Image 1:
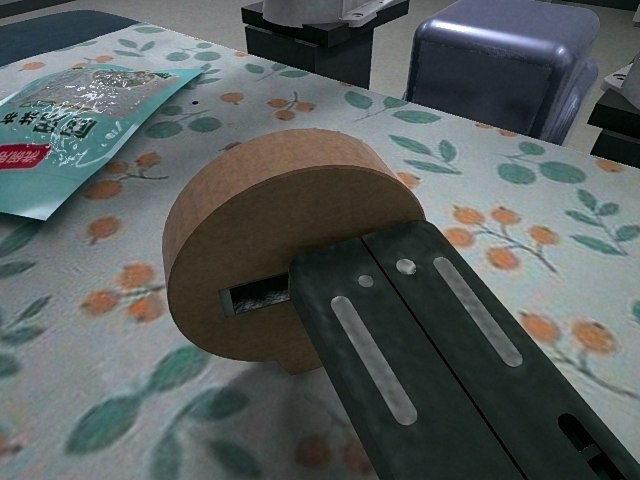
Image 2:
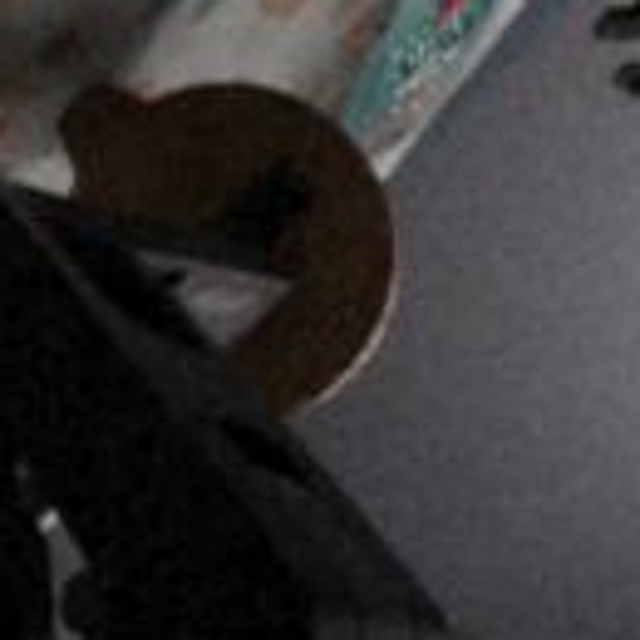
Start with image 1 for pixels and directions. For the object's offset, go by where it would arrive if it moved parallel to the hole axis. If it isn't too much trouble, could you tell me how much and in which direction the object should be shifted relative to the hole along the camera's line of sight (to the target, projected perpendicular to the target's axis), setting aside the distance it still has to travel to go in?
10 mm away from the camera
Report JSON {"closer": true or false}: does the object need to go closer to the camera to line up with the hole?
{"closer": false}
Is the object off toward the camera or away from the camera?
toward the camera
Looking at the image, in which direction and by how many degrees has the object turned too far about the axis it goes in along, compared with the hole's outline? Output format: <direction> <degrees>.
clockwise 2
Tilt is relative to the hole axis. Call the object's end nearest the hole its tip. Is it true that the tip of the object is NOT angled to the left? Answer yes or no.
no
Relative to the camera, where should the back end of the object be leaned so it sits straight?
Toward the camera
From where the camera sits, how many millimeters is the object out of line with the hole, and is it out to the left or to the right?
23 mm, to the right
